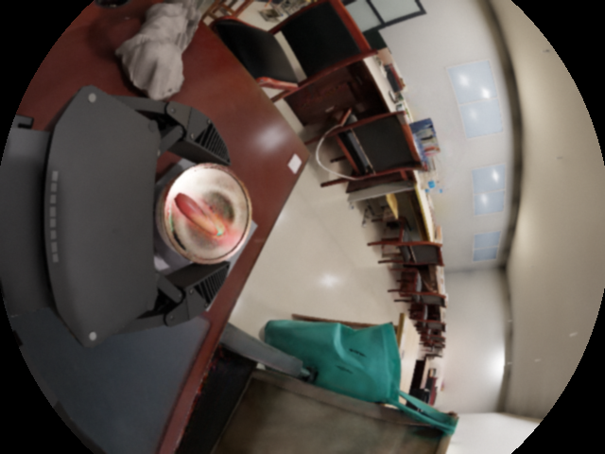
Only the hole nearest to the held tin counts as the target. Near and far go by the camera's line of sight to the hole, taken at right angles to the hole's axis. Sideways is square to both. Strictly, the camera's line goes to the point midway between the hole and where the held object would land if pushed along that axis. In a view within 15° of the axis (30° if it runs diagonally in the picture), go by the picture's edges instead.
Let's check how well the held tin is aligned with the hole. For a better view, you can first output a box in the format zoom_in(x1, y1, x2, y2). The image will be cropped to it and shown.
zoom_in(90, 120, 280, 310)
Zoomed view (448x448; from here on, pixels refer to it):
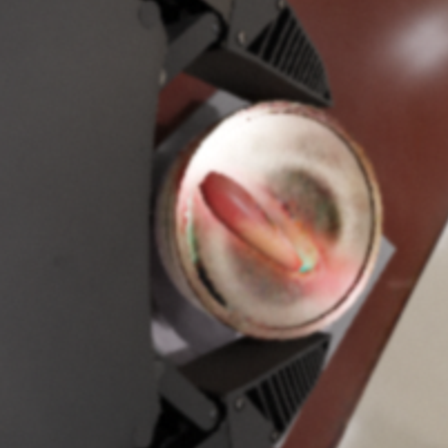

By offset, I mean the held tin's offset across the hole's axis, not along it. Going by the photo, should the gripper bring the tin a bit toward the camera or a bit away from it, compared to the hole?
A bit toward the camera, 5.5 mm.

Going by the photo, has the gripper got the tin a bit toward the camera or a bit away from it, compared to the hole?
A bit away from the camera, 5.5 mm.

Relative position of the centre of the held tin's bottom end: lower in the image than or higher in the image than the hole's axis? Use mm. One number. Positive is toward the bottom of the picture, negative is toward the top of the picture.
-13.6

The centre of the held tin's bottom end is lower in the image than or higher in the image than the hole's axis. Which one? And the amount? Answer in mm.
higher, 13.6 mm

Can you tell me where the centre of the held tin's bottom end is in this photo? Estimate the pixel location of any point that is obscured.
[251, 220]

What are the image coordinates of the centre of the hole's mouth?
[243, 261]

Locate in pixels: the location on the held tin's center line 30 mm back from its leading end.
[286, 220]

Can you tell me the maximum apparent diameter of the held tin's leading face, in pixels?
204 px

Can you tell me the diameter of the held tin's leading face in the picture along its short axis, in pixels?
180 px

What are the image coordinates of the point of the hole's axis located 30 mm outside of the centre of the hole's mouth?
[274, 251]

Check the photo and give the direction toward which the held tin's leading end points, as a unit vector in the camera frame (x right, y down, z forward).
[-0.79, -0.05, 0.62]

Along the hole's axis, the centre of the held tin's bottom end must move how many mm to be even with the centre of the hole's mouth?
8.9 mm

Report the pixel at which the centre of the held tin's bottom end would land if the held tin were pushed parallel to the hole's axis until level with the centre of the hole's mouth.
[242, 224]
